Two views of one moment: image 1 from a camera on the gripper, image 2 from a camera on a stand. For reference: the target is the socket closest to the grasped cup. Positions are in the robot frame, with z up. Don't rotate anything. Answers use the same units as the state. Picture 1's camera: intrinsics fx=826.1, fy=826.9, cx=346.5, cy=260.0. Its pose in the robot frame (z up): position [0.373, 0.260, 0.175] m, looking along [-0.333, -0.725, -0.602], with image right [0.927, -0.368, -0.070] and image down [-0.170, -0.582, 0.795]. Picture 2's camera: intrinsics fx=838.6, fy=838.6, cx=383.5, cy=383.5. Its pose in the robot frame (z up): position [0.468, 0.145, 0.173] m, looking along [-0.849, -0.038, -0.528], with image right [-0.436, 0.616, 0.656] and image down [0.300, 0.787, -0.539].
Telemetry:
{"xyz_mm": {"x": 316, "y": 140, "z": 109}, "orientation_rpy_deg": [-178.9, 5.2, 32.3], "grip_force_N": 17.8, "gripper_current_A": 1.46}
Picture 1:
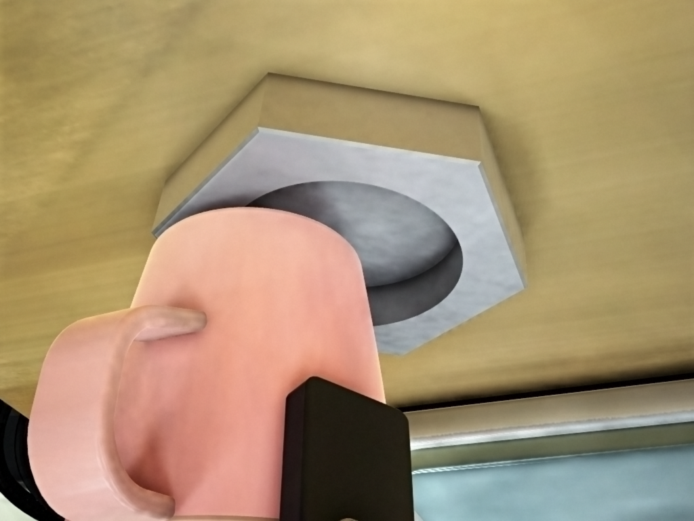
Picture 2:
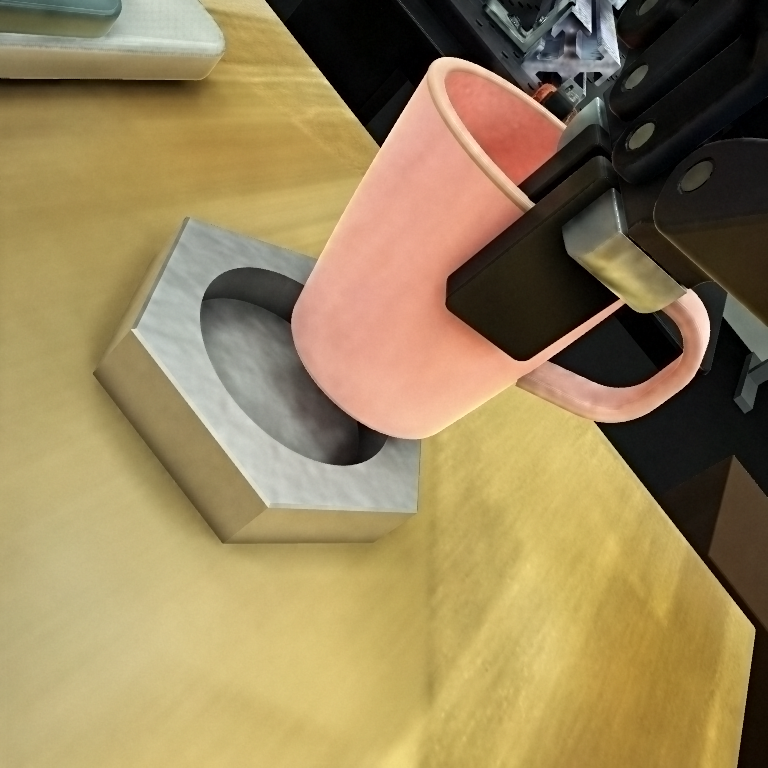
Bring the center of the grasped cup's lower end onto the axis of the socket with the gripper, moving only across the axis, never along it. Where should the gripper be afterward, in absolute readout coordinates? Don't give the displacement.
{"x": 333, "y": 131, "z": 109}

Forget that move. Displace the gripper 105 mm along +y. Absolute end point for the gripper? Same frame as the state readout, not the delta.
{"x": 316, "y": 245, "z": 109}
